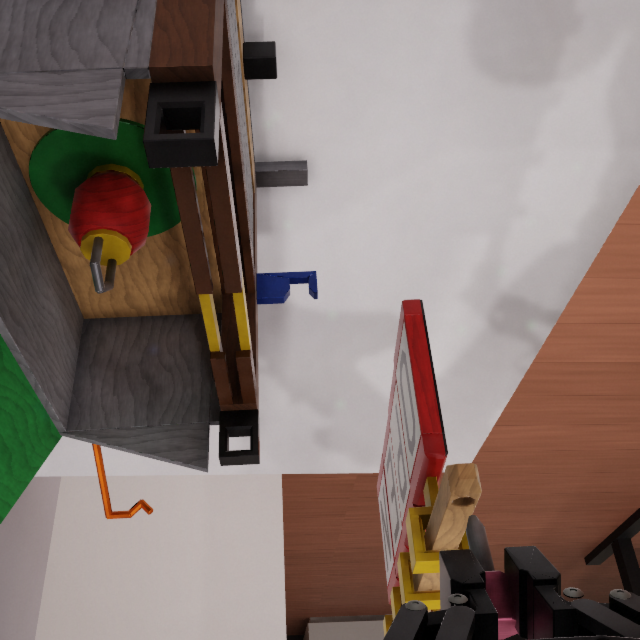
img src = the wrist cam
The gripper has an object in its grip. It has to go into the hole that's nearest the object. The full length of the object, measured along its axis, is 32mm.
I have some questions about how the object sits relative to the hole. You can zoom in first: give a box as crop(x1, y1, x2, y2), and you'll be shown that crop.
crop(360, 420, 570, 630)
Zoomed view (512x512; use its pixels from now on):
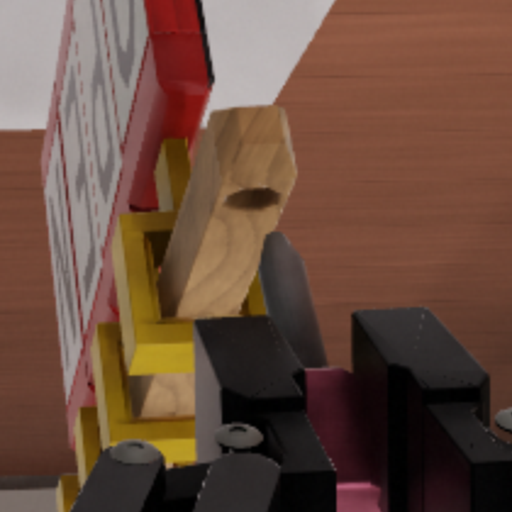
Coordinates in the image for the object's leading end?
(273,234)
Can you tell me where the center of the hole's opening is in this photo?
(251,199)
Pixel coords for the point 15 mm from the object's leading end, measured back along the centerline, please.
(301,357)
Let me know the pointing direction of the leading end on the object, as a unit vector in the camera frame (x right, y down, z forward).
[-0.06, -0.71, 0.70]
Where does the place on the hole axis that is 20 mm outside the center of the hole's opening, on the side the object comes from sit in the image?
(281,367)
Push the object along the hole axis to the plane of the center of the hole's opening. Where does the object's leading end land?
(263,179)
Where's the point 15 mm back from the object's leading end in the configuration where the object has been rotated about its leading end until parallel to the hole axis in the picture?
(297,365)
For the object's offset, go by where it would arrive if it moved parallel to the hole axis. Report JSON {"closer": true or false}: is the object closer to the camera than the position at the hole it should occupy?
{"closer": true}
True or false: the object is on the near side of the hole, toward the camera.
True
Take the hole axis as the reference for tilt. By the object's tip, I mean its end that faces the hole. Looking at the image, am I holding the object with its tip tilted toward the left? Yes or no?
Yes
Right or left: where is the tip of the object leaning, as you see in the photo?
left
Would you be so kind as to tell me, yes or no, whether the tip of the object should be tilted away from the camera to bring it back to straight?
No
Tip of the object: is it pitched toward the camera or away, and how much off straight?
Away, 8.5°
